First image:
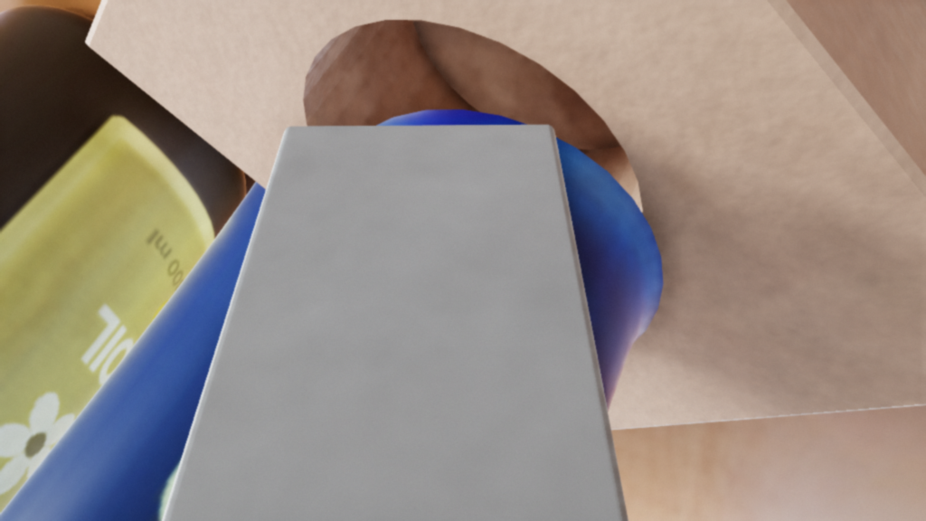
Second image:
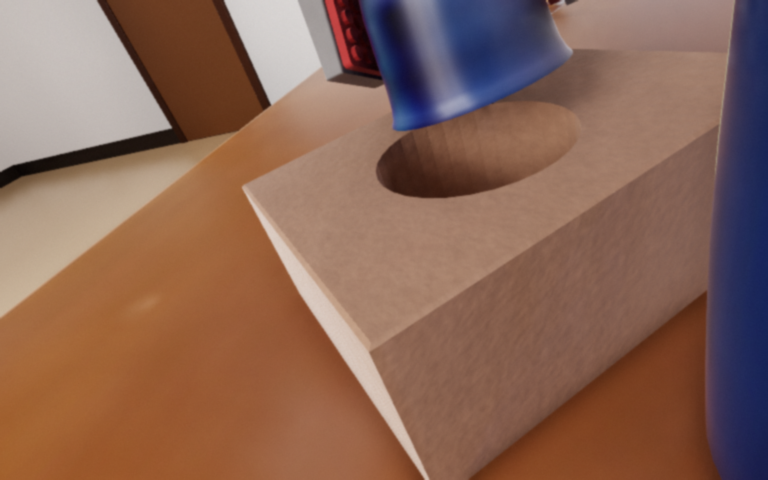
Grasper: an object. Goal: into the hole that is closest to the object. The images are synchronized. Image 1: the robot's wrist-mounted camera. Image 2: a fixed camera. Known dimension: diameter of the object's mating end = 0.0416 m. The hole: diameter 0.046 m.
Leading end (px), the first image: (485, 259)
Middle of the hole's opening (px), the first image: (463, 175)
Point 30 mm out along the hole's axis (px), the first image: (348, 371)
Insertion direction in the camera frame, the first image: [0.41, -0.75, 0.51]
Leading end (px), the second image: (476, 89)
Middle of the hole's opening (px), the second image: (471, 143)
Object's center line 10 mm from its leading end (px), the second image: (460, 45)
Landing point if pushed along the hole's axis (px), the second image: (483, 129)
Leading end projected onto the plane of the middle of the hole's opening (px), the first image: (515, 200)

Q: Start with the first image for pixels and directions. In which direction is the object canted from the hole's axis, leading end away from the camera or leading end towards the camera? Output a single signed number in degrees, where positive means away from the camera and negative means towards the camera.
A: +11.0

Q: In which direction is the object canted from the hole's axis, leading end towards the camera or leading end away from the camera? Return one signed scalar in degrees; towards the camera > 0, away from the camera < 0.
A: -11.0

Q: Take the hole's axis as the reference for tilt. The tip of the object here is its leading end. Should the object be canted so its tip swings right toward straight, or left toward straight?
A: Right
